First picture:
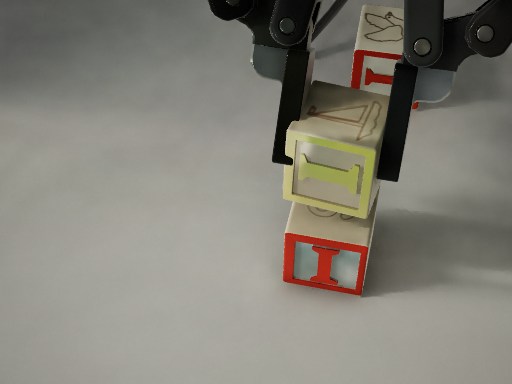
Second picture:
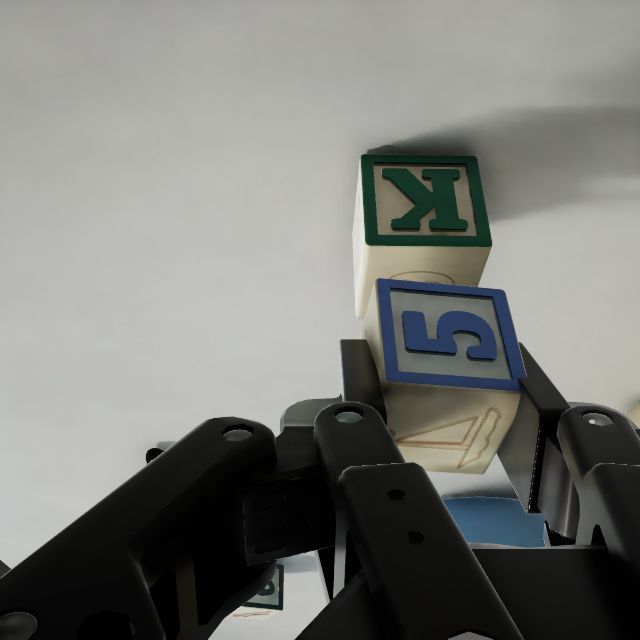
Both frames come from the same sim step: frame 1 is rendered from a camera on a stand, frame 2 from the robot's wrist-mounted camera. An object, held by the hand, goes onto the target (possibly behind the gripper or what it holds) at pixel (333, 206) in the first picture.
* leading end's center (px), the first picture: [335, 182]
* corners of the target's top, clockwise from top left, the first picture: [300, 168], [381, 181], [369, 247], [283, 232]
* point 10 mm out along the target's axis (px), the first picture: [335, 188]
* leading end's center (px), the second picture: [424, 328]
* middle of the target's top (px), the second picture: [420, 285]
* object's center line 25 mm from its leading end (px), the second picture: [436, 416]
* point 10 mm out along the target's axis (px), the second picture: [423, 319]
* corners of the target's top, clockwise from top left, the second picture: [364, 244], [494, 246], [468, 321], [355, 320]
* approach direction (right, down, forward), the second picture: [-0.01, -0.83, 0.55]
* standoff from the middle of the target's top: 13 mm
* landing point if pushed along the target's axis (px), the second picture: [419, 285]
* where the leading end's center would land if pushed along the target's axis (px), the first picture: [333, 205]
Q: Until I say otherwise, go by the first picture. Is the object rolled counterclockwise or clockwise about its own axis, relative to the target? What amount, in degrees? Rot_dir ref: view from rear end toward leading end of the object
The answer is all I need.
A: clockwise, 6°
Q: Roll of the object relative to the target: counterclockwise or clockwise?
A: clockwise
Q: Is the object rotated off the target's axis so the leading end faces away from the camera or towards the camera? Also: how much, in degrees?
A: towards, 9°
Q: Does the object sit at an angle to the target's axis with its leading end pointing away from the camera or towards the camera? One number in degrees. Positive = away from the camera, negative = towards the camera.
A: -9
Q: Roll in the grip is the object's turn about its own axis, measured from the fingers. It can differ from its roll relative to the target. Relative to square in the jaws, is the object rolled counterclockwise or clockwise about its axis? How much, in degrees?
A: clockwise, 6°
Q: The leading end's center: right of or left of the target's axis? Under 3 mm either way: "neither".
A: neither
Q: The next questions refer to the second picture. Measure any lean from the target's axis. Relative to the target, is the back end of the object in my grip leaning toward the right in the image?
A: Yes
